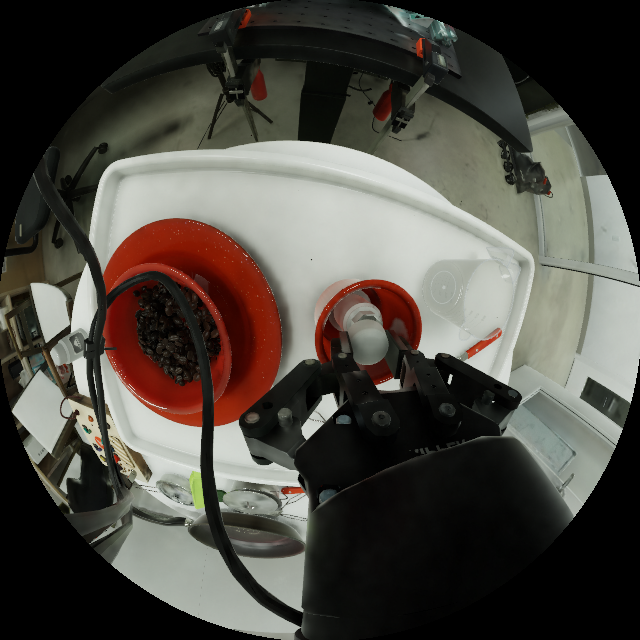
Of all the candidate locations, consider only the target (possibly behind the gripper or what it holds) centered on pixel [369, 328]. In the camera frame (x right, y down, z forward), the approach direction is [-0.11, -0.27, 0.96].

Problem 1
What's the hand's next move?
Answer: Swing the held cap's rear end 7.1 deg right and 5.9 deg up in the image, pivoting on its leading end. Move the held cap 7.6 mm right and 3.3 mm up in the image. Then guide it straight on.
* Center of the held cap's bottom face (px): (365, 338)
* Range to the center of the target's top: 18.5 cm
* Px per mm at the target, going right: 1.1
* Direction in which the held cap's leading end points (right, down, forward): [0.01, -0.37, 0.93]
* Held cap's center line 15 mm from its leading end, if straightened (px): (371, 346)
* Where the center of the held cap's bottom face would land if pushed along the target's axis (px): (360, 333)
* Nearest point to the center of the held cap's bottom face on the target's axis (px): (375, 334)
